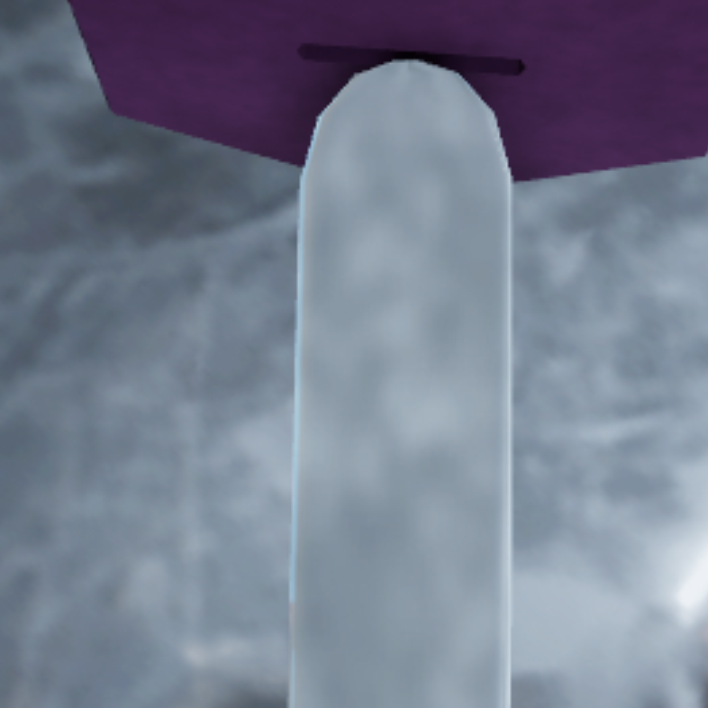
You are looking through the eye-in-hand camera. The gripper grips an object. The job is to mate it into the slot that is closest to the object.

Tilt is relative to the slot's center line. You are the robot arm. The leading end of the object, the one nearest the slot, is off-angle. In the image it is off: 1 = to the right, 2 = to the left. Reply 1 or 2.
2
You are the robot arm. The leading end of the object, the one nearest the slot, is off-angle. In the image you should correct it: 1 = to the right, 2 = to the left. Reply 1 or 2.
1
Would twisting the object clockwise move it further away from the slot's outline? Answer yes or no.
No
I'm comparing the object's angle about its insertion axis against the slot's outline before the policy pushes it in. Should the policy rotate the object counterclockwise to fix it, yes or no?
No.
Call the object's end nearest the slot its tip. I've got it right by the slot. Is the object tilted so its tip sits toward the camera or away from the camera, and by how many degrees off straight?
Tip toward the camera, 3°
